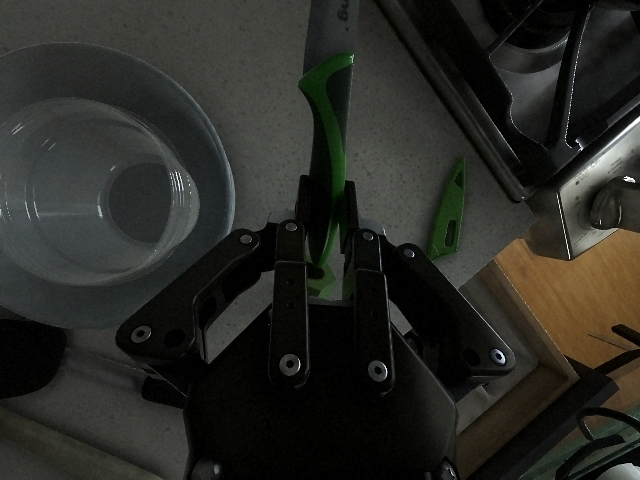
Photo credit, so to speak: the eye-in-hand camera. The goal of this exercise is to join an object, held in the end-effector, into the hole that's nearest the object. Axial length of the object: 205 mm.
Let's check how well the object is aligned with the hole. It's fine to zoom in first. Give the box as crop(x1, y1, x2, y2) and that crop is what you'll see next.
crop(260, 190, 400, 330)
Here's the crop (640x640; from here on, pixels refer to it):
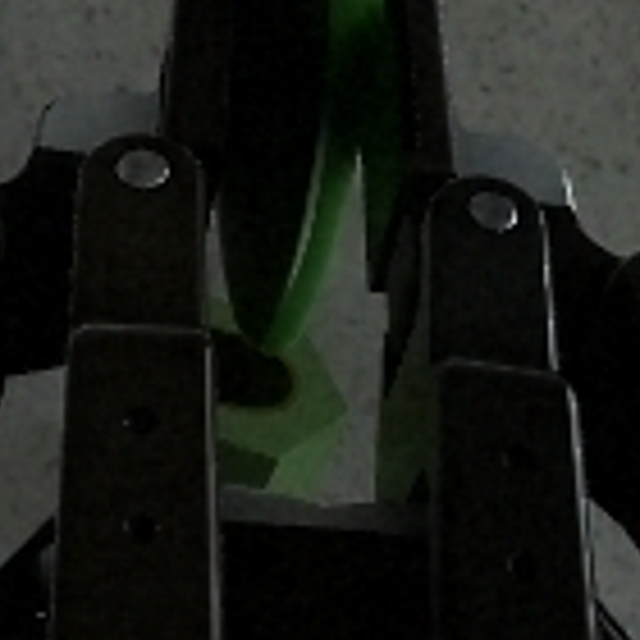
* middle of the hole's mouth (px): (232, 367)
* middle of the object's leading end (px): (269, 347)
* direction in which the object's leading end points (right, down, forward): [-0.06, 0.80, 0.59]
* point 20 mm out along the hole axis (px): (274, 261)
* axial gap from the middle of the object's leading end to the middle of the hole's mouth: 5.3 mm
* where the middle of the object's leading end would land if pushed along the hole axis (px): (258, 374)
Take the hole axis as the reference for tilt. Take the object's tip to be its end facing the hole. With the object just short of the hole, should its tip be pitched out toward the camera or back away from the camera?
Out toward the camera
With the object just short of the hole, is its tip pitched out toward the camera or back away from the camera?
Back away from the camera
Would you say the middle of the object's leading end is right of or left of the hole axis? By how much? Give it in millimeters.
right, 4.1 mm
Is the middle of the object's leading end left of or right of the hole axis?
right
